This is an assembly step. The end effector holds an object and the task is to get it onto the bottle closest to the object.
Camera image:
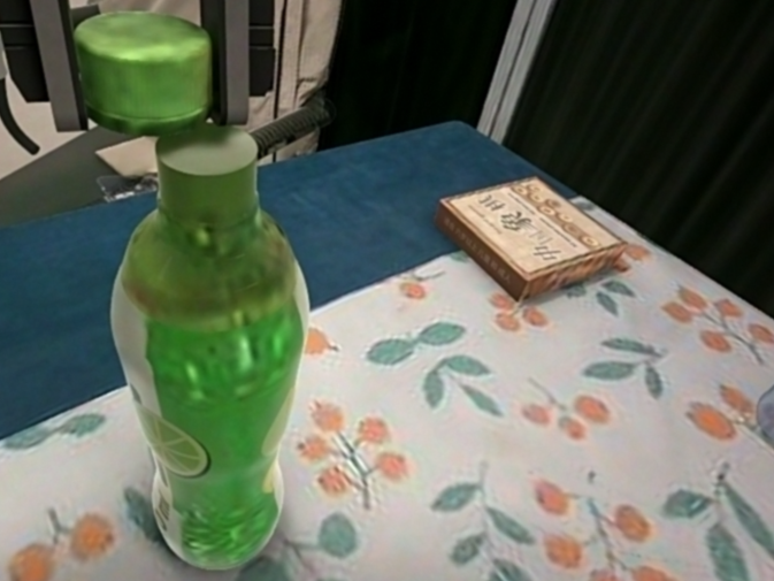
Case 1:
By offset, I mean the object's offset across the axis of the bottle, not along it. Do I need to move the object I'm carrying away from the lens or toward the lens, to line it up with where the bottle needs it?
I need to move it toward the lens.
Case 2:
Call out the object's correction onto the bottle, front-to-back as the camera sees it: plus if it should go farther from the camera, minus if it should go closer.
-5.9 mm
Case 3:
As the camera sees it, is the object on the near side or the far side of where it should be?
the far side
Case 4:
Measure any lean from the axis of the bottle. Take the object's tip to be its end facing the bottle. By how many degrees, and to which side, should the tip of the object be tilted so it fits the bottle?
2° to the right
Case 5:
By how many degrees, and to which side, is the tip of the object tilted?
2° to the left
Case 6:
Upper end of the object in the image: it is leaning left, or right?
right
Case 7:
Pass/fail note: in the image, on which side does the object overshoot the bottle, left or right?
Left
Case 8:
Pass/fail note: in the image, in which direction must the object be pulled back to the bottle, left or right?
Right
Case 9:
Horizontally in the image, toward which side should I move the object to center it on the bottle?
The right.
